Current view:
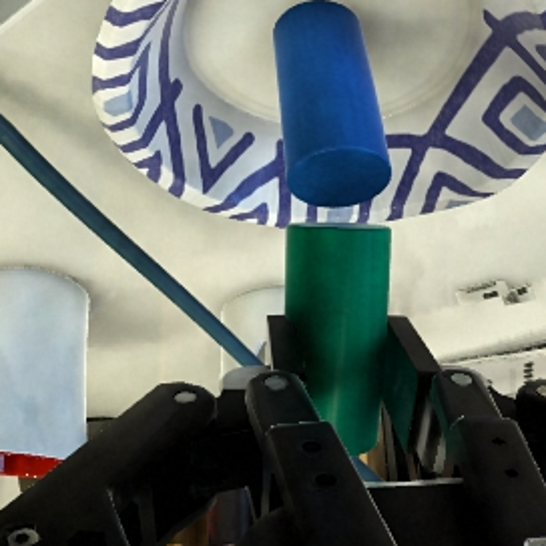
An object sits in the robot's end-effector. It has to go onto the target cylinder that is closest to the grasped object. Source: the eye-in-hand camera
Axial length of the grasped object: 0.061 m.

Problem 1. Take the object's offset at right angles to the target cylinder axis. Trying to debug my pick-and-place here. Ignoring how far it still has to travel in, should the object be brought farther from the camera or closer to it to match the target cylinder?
Closer
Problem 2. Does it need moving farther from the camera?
No.
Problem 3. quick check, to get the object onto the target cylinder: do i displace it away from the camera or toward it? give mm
toward the camera, 2 mm
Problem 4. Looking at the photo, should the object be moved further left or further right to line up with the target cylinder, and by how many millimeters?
Further right, 2 mm
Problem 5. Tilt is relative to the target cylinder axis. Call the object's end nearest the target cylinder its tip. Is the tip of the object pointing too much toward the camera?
Yes
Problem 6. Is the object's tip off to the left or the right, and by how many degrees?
The right, 8°
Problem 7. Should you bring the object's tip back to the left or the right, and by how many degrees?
The left, 8°
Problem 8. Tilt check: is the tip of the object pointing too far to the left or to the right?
right
